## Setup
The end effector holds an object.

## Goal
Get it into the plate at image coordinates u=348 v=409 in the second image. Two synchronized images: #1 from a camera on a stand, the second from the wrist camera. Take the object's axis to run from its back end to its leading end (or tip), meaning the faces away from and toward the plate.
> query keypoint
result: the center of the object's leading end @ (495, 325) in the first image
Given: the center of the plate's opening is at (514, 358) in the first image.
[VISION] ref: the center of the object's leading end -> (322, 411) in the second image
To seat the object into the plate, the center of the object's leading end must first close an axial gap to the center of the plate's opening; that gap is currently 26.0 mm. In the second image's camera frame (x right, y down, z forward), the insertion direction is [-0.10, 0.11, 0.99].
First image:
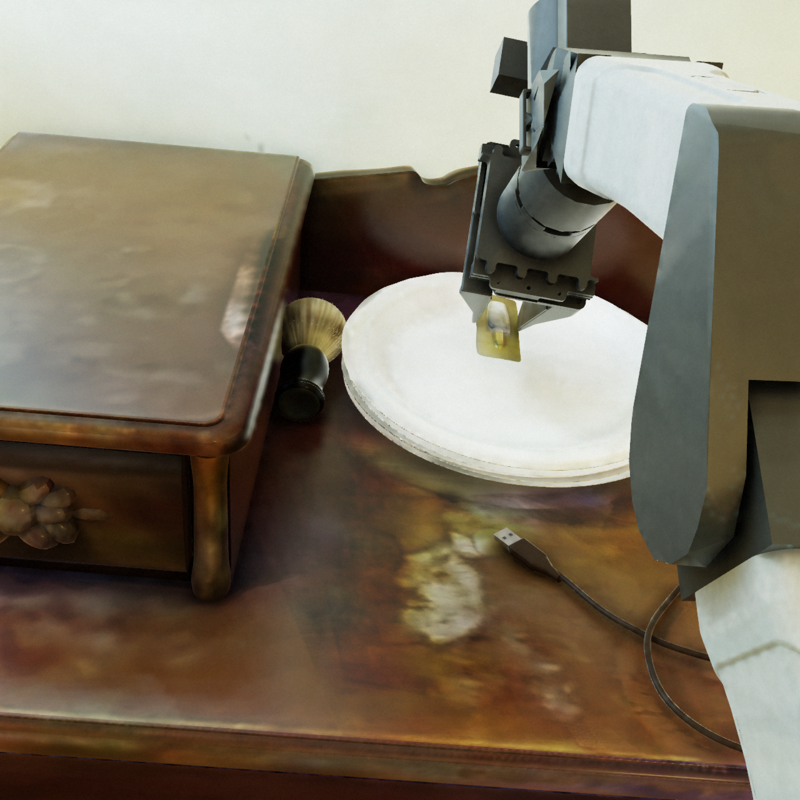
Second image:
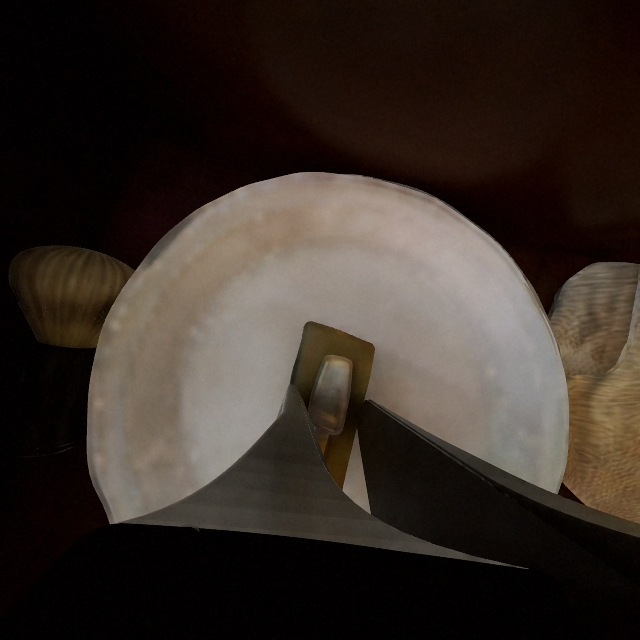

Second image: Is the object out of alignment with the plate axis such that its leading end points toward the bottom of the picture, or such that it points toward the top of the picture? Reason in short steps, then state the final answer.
Leading end at (322, 411)
10 mm back along its center line: (327, 421)
If it were straight, that would be at (325, 417)
The difference has a component of 4.4 px toward the bottom of the picture
At about 2.63 px/mm, that's 4.4 / 2.63 = 1.7 mm
Its back end leans asin(1.7 / 10) = 10° that way, so its leading end points toward the top of the picture
=> up

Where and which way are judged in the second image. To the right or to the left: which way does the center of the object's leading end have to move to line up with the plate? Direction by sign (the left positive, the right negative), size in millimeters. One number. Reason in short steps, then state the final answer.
Leading end at (322, 411), plate at (348, 409)
Gap along the axis ≈ 26.0 mm
Pushed straight in, it lands at (317, 400)
Its miss has a component of 31.7 px to the left
Scale that way ≈ 1.88 px/mm
Offset = 31.7 / 1.88 = 16.9 mm
=> -16.9

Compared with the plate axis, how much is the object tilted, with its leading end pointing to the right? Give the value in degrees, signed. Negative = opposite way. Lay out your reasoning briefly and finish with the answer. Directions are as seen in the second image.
Leading end at (322, 411)
10 mm back along its center line: (327, 421)
If it were straight, that would be at (325, 417)
The difference has a component of 2.1 px to the right
At about 2.52 px/mm, that's 2.1 / 2.52 = 0.8 mm
Its back end leans asin(0.8 / 10) = 5° that way, so its leading end points to the left
=> -5

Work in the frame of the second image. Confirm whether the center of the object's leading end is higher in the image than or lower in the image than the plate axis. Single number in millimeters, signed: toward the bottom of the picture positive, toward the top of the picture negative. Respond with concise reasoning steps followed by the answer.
Leading end at (322, 411), plate at (348, 409)
Gap along the axis ≈ 26.0 mm
Pushed straight in, it lands at (317, 400)
Its miss has a component of 9.7 px toward the top of the picture
Scale that way ≈ 1.96 px/mm
Offset = 9.7 / 1.96 = 4.9 mm
=> -4.9

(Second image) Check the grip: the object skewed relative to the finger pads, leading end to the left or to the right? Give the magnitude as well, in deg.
0°

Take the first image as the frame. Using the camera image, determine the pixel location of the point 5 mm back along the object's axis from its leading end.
(497, 320)

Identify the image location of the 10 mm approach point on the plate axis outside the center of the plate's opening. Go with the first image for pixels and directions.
(516, 347)

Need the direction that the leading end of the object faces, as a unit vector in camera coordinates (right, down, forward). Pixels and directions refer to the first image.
[-0.19, 0.71, 0.68]

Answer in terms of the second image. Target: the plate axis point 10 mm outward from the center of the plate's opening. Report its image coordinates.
(353, 413)

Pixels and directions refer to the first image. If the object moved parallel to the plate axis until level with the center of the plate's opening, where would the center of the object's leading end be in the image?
(491, 356)
